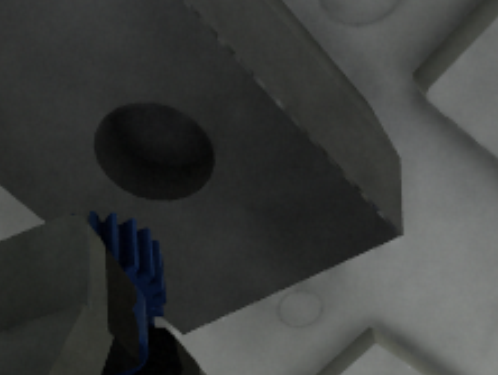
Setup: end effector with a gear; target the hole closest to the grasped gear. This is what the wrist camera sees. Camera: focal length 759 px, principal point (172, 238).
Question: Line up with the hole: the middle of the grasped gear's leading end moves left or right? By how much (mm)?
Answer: 3.6 mm right
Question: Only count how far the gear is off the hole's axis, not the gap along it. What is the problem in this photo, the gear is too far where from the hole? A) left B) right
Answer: A
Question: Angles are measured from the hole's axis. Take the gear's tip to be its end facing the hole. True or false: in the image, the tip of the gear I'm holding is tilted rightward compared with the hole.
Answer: False
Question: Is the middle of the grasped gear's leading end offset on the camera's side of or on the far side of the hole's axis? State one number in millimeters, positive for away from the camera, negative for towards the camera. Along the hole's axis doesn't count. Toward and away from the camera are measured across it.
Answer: -1.8
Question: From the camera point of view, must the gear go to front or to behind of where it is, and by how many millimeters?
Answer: To behind, 1.8 mm
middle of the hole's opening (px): (153, 154)
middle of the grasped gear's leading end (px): (96, 258)
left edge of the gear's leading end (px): (30, 248)
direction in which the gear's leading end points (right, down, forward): [-0.08, -0.72, 0.69]
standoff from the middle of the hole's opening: 32.7 mm
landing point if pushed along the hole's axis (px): (138, 141)
